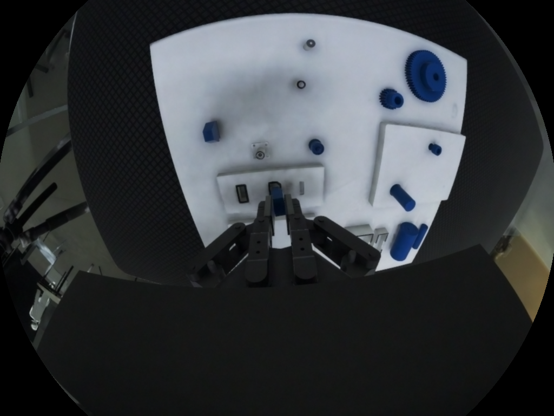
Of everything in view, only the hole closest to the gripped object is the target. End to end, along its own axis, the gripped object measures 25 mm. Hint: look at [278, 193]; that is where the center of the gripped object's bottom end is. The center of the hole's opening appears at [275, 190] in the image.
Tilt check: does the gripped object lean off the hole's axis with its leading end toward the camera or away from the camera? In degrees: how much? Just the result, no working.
toward, 1°

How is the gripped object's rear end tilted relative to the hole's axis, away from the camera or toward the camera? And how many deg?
away, 1°

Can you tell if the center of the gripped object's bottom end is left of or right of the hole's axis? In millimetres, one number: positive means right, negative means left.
+3.0

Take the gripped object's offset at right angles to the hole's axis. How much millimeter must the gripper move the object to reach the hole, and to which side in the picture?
3.0 mm to the left
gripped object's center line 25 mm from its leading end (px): [279, 207]
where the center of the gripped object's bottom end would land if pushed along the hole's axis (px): [278, 190]
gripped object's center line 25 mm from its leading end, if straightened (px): [279, 207]
